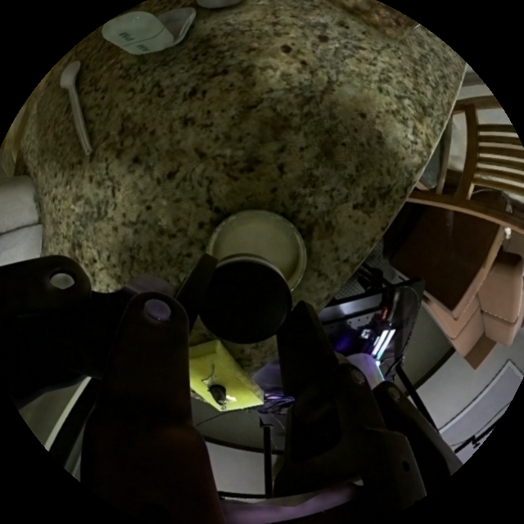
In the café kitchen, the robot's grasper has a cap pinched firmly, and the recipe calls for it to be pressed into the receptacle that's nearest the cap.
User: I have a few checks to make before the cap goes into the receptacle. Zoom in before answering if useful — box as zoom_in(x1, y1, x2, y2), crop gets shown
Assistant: zoom_in(140, 170, 360, 390)
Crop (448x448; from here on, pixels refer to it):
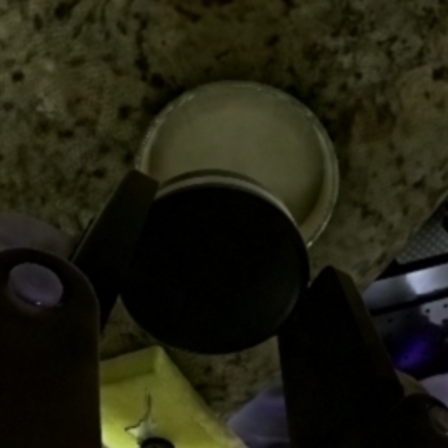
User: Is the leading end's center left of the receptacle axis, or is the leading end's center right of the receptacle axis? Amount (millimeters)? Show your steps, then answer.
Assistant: Leading end at (211, 252), receptacle at (235, 187)
Gap along the axis ≈ 52.1 mm
Pushed straight in, it lands at (221, 178)
Its miss has a component of 15.0 px left
Scale that way ≈ 2.85 px/mm
Offset = 15.0 / 2.85 = 5.3 mm
Answer: 5.3 mm left
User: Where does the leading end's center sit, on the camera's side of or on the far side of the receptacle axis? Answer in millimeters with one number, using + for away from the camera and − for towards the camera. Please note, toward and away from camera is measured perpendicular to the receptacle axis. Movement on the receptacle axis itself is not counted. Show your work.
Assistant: Leading end at (211, 252), receptacle at (235, 187)
Gap along the axis ≈ 52.1 mm
Pushed straight in, it lands at (221, 178)
Its miss has a component of 7.5 px towards the camera
Scale that way ≈ 2.69 px/mm
Offset = 7.5 / 2.69 = 2.8 mm
Answer: -2.8
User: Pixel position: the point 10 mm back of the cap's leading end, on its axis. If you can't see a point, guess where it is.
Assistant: (213, 275)
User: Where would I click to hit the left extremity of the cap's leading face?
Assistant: (124, 248)
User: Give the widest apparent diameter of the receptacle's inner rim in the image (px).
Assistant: 196
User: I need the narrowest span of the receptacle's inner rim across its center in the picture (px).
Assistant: 184
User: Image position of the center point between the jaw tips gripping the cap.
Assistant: (219, 259)
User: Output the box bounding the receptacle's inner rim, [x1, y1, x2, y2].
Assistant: [138, 86, 333, 271]
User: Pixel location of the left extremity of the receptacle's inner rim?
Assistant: (137, 178)
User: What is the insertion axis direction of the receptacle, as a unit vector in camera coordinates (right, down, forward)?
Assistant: [-0.02, -0.35, 0.94]
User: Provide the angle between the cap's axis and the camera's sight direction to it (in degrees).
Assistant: 28
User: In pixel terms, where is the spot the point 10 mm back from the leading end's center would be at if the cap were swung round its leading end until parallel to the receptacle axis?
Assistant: (208, 276)
